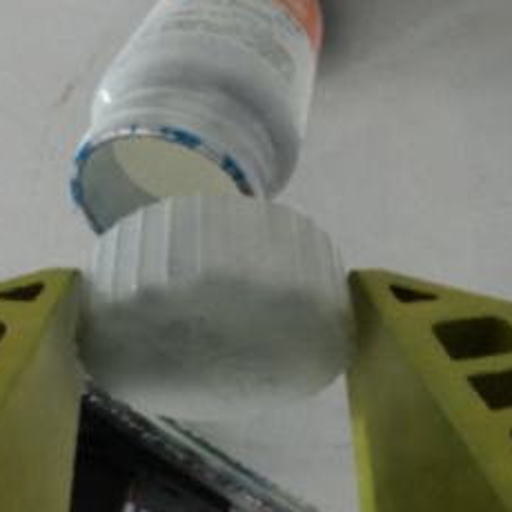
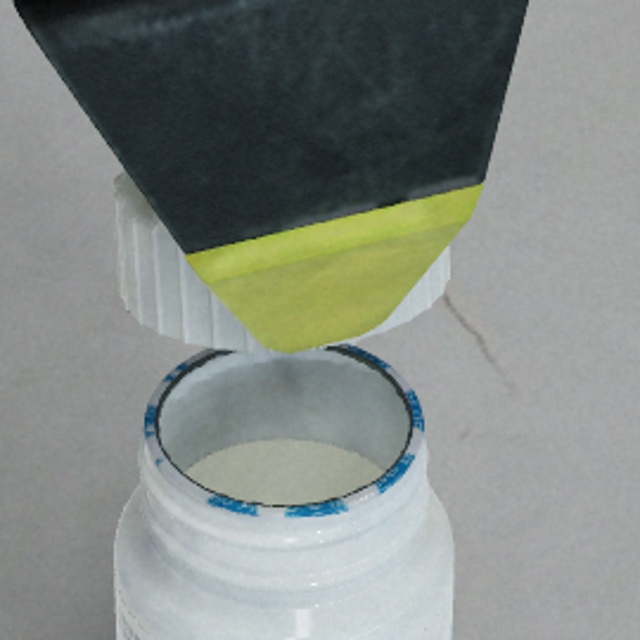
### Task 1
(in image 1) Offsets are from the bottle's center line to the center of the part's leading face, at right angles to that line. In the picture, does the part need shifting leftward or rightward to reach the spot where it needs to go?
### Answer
It needs shifting leftward.
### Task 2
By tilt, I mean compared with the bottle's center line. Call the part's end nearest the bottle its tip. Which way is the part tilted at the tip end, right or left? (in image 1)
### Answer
Left
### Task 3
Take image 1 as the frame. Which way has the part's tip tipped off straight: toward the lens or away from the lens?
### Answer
Away from the lens, by 4°.
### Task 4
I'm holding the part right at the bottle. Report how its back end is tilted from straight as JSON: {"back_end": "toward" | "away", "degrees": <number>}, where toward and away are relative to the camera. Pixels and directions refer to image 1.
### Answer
{"back_end": "toward", "degrees": 4}
